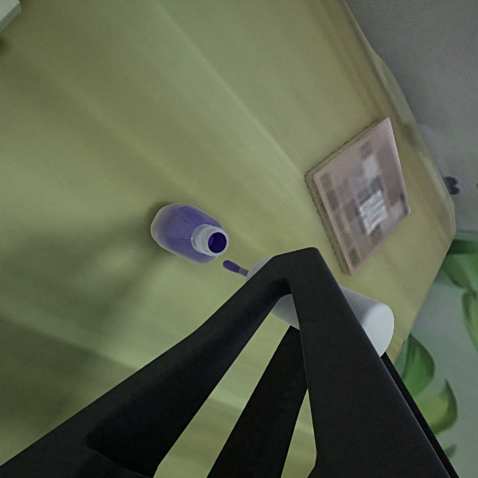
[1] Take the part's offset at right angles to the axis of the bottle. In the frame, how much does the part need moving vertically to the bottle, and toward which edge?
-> 7.1 mm, toward the top edge

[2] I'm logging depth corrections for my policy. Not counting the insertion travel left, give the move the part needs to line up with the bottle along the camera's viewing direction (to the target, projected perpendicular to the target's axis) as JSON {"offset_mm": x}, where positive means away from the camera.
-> {"offset_mm": -3.7}

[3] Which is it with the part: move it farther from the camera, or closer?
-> Move it closer to the camera, 3.7 mm.

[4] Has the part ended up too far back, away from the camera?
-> Yes
